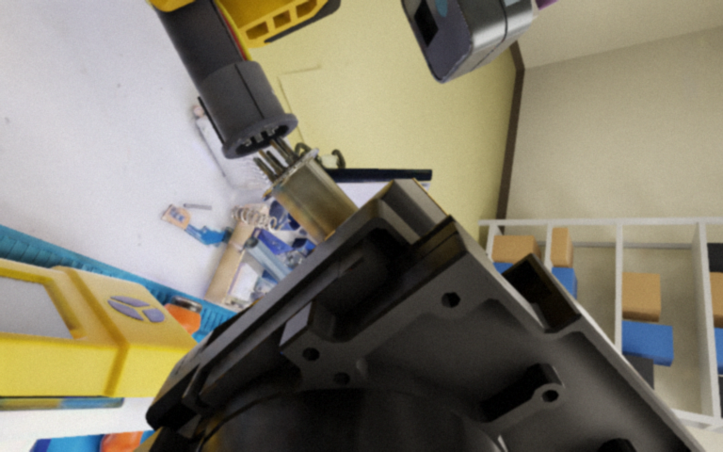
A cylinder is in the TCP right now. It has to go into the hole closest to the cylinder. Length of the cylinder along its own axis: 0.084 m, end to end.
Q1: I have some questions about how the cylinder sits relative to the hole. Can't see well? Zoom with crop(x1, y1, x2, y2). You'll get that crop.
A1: crop(170, 110, 370, 310)
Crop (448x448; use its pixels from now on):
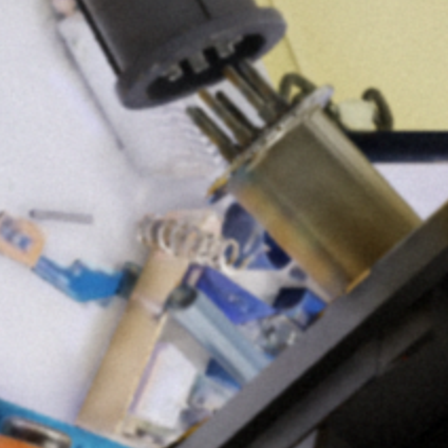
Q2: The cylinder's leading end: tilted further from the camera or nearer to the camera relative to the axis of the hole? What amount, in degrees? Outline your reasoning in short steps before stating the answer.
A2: If it were straight, the cylinder would be seen about 78° from end-on
It's seen about 80° from end-on
Its back end leans 80 - 78 = 2° further from the camera, so its leading end points nearer to the camera
Final answer: nearer, 2 degrees
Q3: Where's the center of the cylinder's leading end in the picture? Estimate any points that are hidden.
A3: [214, 85]
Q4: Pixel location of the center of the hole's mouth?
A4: [206, 67]
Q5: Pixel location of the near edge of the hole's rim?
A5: [198, 52]
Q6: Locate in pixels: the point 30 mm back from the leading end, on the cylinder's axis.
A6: [338, 217]
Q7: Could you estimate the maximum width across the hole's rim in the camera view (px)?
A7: 131 px
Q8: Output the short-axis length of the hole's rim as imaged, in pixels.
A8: 31 px
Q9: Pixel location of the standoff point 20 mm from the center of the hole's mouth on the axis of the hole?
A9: [263, 176]
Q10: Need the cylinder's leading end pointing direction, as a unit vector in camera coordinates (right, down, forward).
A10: [-0.67, -0.73, -0.12]
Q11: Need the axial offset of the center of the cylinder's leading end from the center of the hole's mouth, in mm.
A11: 2.7 mm
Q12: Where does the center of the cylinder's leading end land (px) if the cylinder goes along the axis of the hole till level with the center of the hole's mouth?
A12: [206, 70]
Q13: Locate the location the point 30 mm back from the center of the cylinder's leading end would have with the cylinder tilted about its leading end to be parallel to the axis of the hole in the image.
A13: [298, 245]
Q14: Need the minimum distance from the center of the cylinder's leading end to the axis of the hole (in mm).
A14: 2.3 mm
